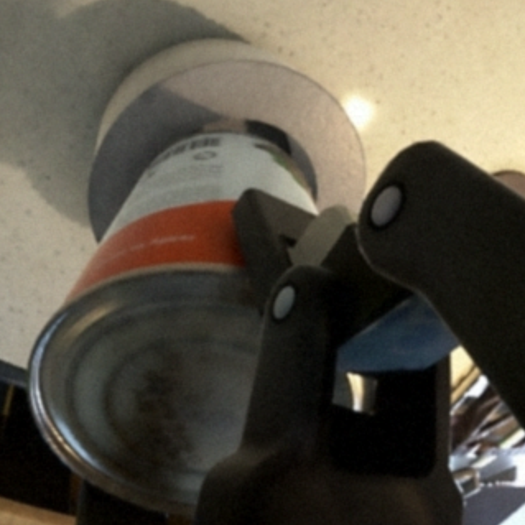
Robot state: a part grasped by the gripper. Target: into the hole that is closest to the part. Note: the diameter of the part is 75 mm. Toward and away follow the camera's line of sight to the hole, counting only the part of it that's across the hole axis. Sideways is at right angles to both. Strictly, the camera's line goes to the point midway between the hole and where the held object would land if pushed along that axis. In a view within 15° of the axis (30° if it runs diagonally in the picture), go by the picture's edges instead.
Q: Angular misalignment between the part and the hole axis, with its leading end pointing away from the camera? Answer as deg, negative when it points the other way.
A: 10
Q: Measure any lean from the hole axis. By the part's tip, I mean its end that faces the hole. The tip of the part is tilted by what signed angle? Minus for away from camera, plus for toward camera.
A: -10°
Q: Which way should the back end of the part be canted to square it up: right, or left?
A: It should be canted right.
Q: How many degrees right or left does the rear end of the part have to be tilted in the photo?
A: 9° right.
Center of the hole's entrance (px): (234, 203)
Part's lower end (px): (222, 220)
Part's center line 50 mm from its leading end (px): (216, 281)
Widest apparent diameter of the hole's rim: 175 px
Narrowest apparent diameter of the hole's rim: 153 px
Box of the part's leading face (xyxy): [131, 129, 314, 298]
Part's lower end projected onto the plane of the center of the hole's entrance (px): (217, 206)
